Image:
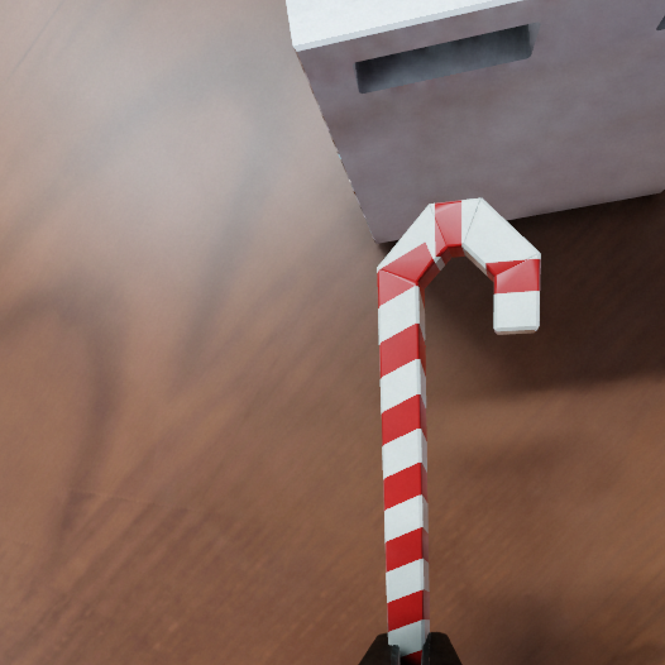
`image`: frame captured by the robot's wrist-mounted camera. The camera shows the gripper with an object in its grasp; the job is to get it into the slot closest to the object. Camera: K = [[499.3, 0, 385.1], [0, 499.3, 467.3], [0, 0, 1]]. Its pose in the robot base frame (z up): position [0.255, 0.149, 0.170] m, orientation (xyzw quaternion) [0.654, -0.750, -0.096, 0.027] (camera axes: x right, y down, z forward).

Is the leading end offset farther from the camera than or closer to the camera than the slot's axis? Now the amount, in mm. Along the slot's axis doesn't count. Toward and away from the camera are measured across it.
1.7 mm farther
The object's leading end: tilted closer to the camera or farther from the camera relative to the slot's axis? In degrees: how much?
1° farther
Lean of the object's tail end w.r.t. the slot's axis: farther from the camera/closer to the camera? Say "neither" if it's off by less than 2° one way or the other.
neither
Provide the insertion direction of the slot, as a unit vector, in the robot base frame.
[1.00, 0.00, 0.00]
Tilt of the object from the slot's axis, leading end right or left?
right
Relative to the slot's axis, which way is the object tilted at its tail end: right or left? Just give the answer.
left
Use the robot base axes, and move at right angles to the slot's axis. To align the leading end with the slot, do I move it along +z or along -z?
+z
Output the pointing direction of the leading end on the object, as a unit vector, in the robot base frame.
[0.99, -0.12, -0.01]
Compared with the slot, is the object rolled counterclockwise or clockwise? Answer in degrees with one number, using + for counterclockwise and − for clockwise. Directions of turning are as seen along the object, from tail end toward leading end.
9
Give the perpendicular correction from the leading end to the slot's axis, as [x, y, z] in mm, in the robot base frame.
[0.0, -0.3, 1.7]
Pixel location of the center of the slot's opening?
(444, 60)
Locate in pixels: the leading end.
(457, 207)
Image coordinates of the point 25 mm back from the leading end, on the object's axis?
(457, 372)
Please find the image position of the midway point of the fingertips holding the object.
(411, 659)
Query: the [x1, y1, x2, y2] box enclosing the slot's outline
[351, 21, 541, 94]
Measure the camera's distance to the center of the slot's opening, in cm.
9.3 cm
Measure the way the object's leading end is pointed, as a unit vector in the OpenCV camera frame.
[-0.03, -0.99, -0.16]
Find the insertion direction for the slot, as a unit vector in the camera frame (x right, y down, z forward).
[-0.14, -0.98, -0.17]
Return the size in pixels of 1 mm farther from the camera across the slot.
4.2
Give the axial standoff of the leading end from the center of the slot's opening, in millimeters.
19.2
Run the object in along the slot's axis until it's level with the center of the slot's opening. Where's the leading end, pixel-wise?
(441, 68)
